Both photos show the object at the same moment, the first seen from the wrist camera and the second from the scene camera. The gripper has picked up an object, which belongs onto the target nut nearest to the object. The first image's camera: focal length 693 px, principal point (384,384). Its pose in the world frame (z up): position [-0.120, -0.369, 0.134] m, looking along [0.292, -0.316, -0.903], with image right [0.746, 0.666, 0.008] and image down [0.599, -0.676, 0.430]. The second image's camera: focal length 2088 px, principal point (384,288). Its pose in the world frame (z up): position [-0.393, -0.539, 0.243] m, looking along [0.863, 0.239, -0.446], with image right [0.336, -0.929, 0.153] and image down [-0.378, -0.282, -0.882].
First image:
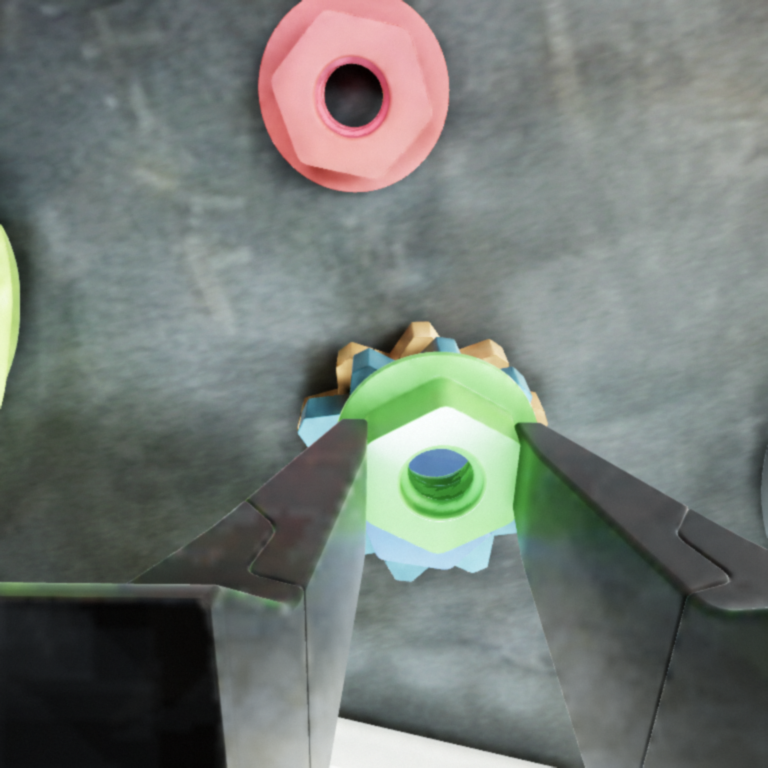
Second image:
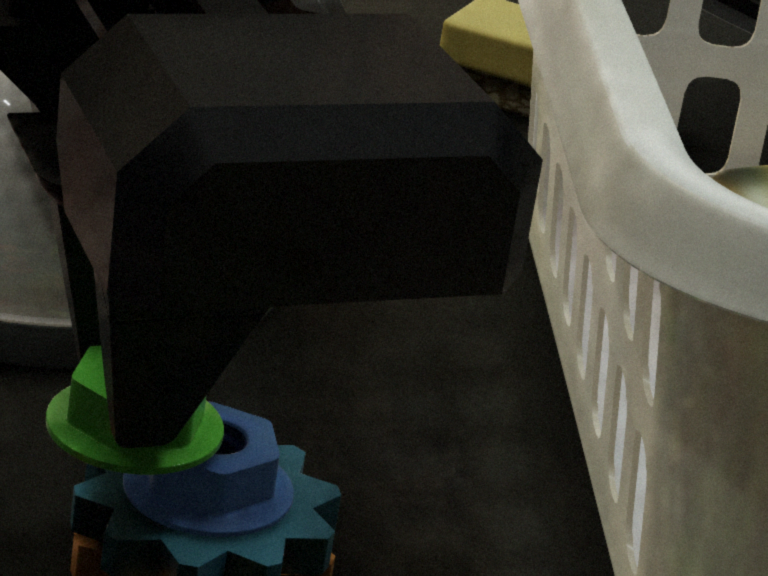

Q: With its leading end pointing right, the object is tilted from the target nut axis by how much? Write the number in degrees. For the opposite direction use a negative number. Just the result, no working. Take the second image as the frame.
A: -0.2
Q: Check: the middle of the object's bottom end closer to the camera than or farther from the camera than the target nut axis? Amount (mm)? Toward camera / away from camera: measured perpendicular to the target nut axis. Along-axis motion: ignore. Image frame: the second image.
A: closer, 5 mm
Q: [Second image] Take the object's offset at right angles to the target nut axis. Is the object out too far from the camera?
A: No
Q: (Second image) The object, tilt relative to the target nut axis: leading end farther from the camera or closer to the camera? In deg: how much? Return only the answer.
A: closer, 0.2 degrees
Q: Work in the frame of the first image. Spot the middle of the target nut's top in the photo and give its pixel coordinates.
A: (428,513)
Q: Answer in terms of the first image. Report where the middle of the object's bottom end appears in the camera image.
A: (435,443)
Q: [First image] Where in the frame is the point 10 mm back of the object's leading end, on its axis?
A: (440,476)
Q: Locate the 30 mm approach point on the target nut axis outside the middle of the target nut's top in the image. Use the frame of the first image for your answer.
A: (442,639)
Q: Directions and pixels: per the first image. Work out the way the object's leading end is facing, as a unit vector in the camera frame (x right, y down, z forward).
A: [-0.01, -0.43, 0.90]
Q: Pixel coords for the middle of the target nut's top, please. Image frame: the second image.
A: (215,436)
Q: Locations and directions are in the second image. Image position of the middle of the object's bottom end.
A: (134,428)
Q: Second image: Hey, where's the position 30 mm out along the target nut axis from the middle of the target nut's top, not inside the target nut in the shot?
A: (233,301)
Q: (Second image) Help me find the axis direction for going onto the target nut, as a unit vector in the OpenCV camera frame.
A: [-0.15, 0.88, 0.45]
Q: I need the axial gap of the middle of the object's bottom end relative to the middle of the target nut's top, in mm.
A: 3 mm
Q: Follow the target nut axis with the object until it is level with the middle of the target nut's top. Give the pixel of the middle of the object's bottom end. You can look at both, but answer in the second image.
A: (133,440)
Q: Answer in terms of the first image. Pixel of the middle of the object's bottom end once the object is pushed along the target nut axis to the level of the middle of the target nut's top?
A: (434,435)
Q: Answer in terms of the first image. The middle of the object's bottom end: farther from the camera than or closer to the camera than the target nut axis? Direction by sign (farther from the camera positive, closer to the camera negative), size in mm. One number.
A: -16
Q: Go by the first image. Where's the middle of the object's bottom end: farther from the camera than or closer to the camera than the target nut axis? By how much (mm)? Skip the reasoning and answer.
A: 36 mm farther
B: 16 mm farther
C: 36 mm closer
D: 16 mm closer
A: D
